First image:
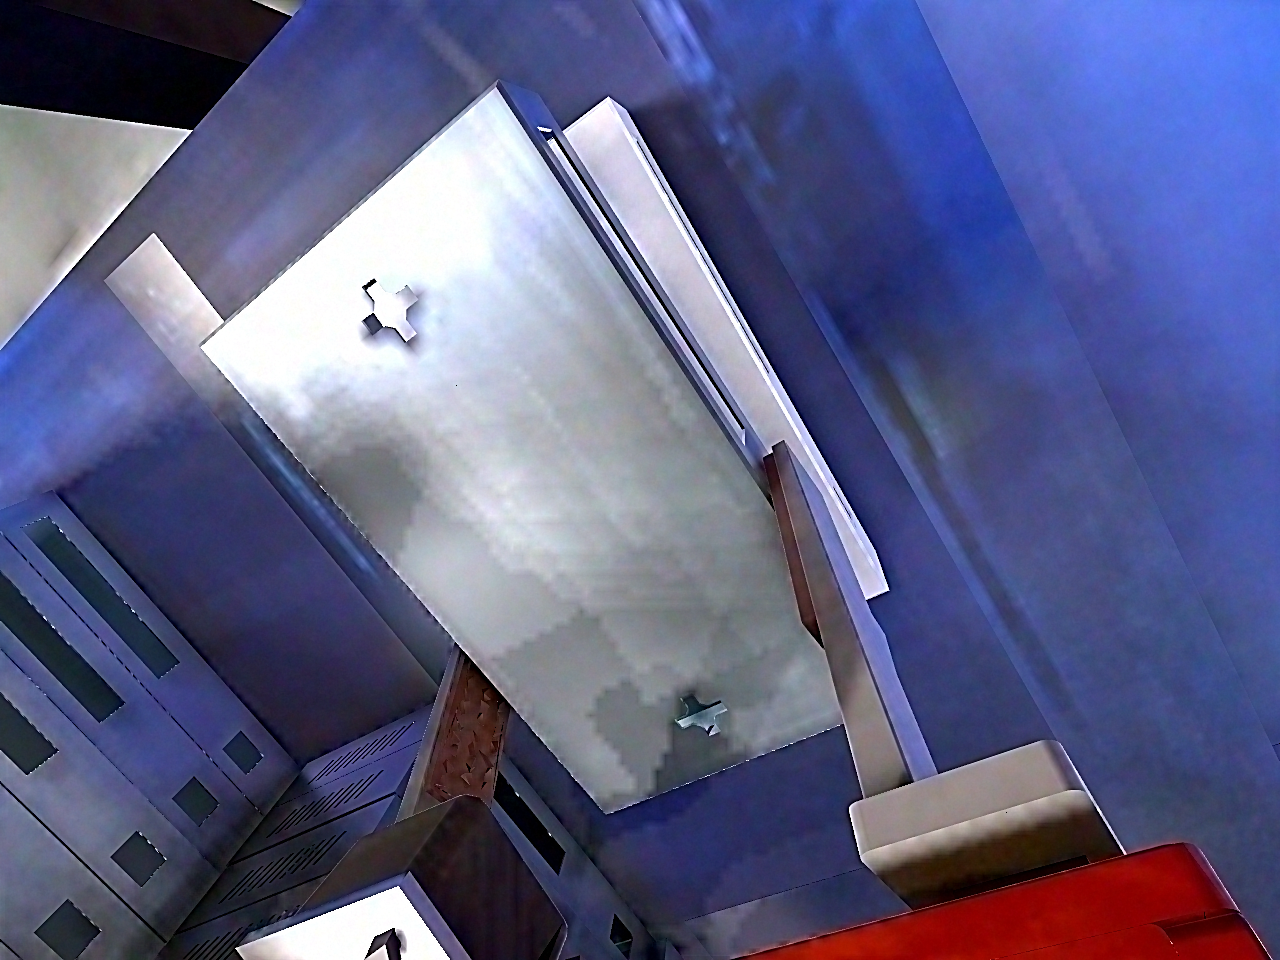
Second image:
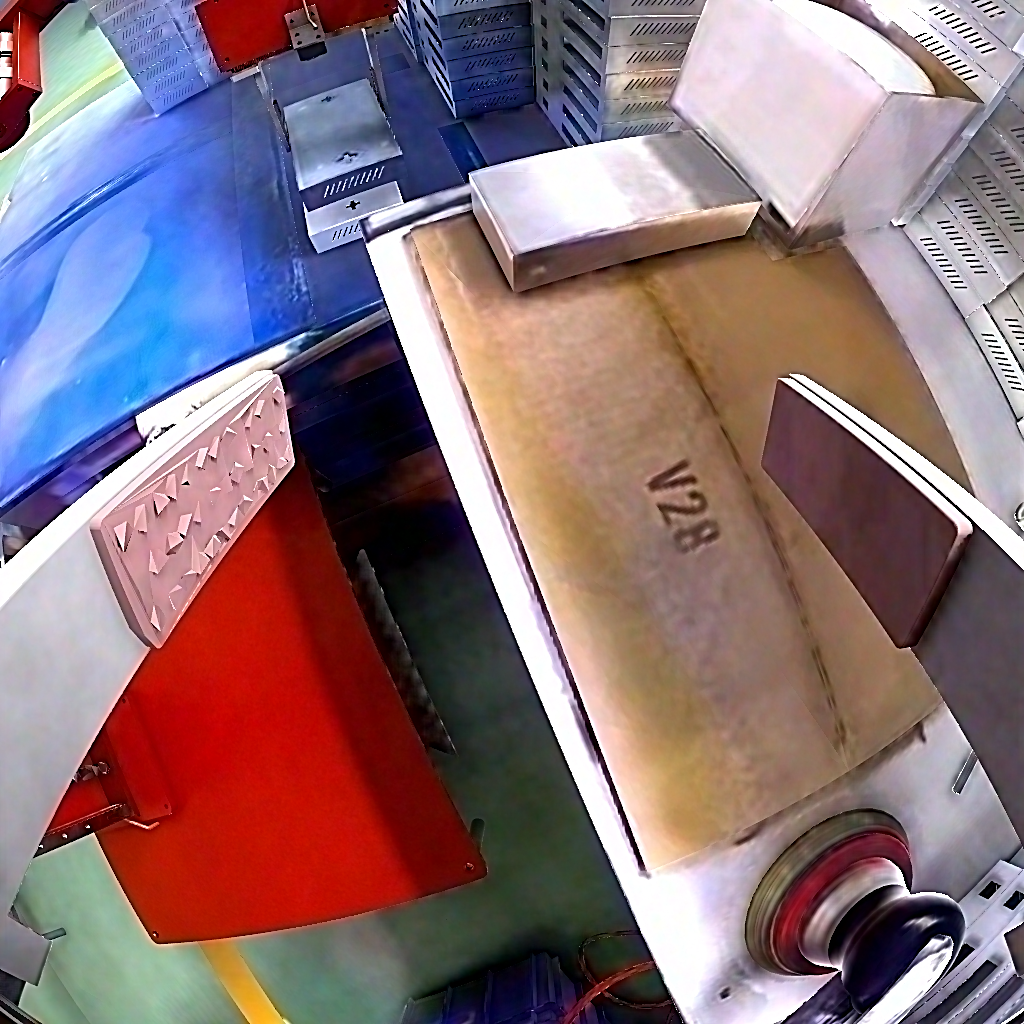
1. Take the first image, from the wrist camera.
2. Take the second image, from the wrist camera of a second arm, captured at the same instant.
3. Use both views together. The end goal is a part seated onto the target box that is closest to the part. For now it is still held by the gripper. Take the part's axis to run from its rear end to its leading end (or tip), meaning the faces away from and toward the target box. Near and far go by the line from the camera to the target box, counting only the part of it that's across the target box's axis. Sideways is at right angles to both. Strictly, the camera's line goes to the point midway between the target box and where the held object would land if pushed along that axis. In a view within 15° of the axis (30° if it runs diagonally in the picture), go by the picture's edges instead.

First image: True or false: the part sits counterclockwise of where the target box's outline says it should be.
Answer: True.
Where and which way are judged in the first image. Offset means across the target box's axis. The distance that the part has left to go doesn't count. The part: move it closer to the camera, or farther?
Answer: Closer
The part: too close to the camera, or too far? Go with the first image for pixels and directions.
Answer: Too far
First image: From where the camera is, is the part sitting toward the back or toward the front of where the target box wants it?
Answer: back
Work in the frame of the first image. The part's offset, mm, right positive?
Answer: -4.4 mm
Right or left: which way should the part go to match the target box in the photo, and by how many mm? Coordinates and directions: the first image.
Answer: Right, 4.4 mm
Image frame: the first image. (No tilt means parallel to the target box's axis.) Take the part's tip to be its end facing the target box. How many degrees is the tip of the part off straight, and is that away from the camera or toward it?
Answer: 1.8°, toward the camera
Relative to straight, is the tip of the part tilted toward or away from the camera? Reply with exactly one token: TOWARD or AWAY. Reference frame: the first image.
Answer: TOWARD
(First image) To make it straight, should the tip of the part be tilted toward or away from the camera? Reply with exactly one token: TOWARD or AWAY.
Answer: AWAY
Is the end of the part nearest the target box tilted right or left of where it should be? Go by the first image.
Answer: left
